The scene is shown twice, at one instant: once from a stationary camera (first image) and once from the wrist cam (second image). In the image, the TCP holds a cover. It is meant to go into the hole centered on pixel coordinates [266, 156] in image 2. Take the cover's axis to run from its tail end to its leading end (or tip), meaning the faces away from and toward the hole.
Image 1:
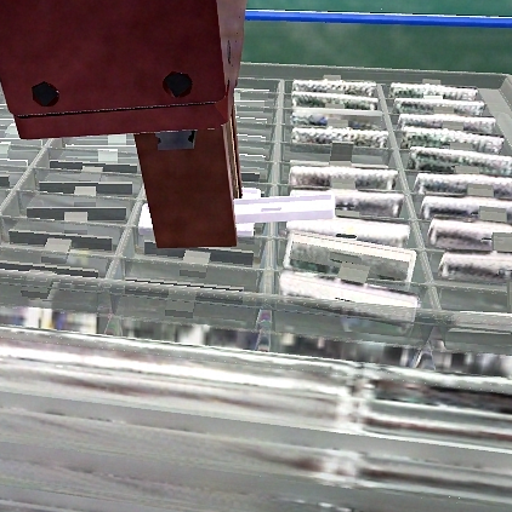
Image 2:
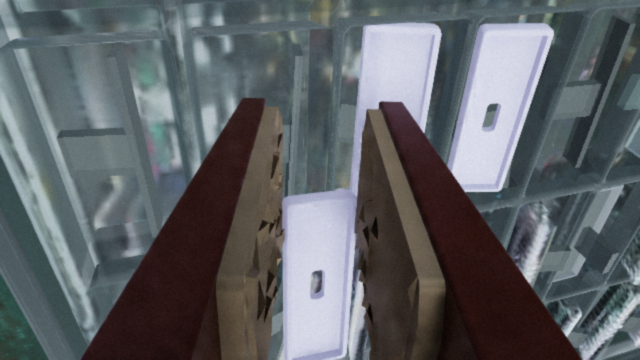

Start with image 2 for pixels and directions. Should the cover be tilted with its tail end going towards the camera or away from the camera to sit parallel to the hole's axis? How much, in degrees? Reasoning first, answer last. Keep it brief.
If it were straight, the cover would be seen about 51° from end-on
It's seen about 42° from end-on
Its tail end leans 51 - 42 = 9° towards the camera, so its leading end points away from the camera
Answer: Away, 9°
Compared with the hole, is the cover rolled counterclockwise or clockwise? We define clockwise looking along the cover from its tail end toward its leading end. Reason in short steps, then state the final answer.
Across its leading end, its midline runs from [282, 284] to [346, 274]
Matched to the hole, that would run from [282, 285] to [346, 272]
So it's rolled about 3° clockwise
Answer: Clockwise
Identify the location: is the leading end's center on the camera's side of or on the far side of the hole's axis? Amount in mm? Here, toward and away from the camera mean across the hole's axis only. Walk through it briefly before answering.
Image 2: leading end at [315, 279], hole at [266, 156]
Image 1: leading end at [271, 214], hole at [195, 247]
Let g be the gap along the axis, d the offset away from image 2's camera, and s the offset to the right in image 2
s ≈ 0.2 mm
In image 2 it looks 23.5 mm out along the axis: 0.57 g + 0.82 d = 23.5
In image 1 it looks 10.9 mm out along the axis: 0.91 g + 0.08 d + 0.41 s = 10.9
Solving: g = 10.0 mm, d = 21.7 mm
Answer: Far side, 21.7 mm
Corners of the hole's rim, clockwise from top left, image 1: [132, 227], [266, 238], [264, 268], [121, 256]
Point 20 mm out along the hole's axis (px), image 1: [199, 184]
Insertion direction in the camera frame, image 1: [0.01, 0.88, 0.47]
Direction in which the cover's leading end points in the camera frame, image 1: [0.18, 0.88, 0.45]
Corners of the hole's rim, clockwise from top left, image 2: [182, 38], [333, 27], [323, 236], [214, 256]
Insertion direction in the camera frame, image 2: [-0.30, -0.58, 0.76]
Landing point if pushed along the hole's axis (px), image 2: [300, 241]
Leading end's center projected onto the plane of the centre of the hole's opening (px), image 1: [267, 244]
